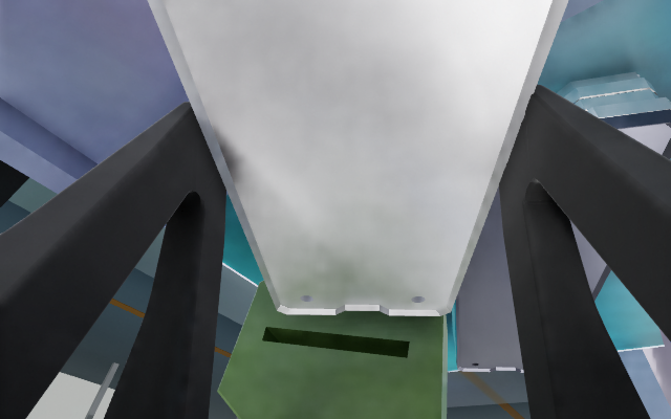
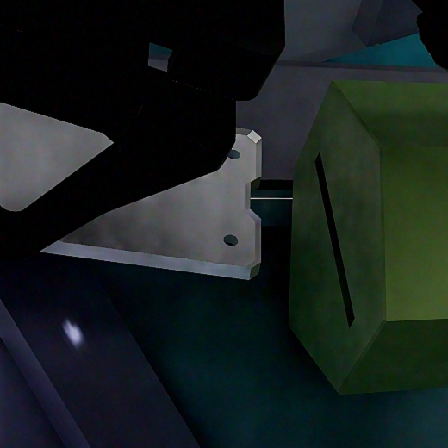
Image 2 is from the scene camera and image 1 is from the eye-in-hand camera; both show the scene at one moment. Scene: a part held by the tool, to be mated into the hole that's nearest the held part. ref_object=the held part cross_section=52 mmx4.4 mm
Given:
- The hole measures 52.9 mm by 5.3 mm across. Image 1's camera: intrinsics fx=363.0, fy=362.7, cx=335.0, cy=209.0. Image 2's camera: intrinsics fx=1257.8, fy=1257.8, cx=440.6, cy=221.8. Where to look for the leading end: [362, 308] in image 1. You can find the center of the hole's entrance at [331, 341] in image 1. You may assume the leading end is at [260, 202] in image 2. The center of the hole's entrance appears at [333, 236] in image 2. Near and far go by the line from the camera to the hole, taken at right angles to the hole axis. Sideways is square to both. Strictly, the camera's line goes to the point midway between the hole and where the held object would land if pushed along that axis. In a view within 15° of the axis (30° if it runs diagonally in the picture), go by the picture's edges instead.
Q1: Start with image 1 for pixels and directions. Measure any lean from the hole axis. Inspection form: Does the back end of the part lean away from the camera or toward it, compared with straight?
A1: The back end leans 6° toward the camera.
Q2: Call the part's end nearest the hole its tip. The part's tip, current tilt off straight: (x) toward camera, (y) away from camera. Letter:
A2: y
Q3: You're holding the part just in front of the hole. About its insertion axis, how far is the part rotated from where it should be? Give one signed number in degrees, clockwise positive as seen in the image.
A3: -10°
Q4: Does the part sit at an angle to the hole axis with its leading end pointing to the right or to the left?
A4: Left
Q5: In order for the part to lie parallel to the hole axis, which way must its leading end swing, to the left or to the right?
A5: Right
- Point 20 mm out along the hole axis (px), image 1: [314, 314]
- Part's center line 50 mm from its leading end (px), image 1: [359, 196]
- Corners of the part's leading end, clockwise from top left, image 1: [284, 301], [444, 302], [446, 316], [282, 314]
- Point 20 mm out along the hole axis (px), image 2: [261, 238]
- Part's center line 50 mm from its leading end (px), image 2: [71, 173]
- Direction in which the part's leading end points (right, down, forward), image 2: [0.95, 0.15, 0.29]
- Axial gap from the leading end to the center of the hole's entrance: 17 mm
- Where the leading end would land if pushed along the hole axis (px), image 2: [320, 202]
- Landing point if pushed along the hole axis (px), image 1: [372, 332]
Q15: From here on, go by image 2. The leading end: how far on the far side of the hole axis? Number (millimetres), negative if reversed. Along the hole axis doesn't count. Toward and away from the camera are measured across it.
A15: 11
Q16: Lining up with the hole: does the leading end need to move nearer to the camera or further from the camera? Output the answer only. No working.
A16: Nearer
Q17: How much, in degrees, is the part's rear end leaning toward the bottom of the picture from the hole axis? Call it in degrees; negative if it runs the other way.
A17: -9
